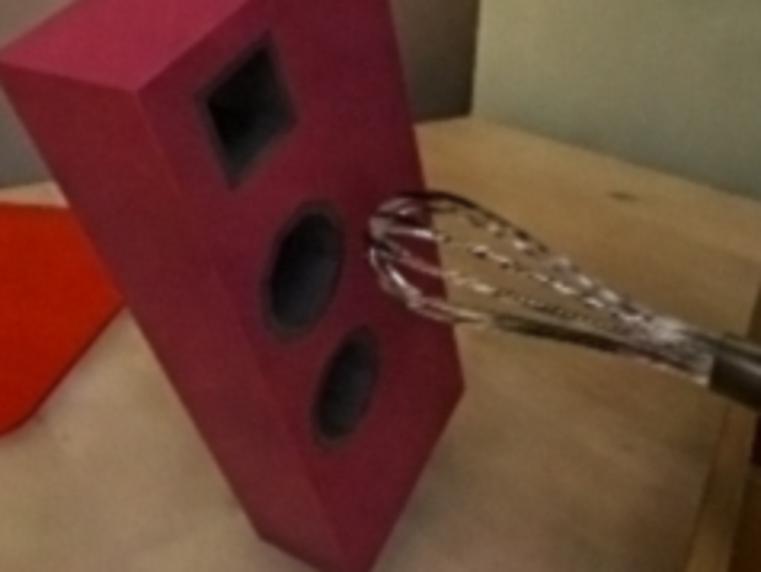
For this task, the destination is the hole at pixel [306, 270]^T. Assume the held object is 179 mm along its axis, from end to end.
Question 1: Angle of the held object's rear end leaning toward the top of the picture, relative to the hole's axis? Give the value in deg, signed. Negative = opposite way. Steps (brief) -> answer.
Leading end at (373, 228)
50 mm back along its center line: (677, 345)
If it were straight, that would be at (687, 316)
The difference has a component of 30.9 px toward the bottom of the picture
At about 7.55 px/mm, that's 30.9 / 7.55 = 4.1 mm
Its rear end leans asin(4.1 / 50) = 5° that way, so its leading end points toward the top of the picture
Answer: -5

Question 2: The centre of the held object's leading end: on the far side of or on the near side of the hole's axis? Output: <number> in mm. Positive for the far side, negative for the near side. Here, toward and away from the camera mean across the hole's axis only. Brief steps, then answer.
Leading end at (373, 228), hole at (306, 270)
Gap along the axis ≈ 15.7 mm
Pushed straight in, it lands at (298, 207)
Its miss has a component of 26.5 px to the near side
Scale that way ≈ 3.0 px/mm
Offset = 26.5 / 3.0 = 8.8 mm
Answer: -8.8

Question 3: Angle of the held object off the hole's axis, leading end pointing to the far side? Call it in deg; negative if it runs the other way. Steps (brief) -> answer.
If it were straight, the held object would be seen about 62° from end-on
It's seen about 60° from end-on
Its rear end leans 62 - 60 = 2° to the near side, so its leading end points to the far side
Answer: +2

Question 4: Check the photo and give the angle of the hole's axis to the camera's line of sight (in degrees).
58°

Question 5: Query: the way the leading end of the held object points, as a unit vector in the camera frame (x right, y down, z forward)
[-0.81, -0.24, 0.53]
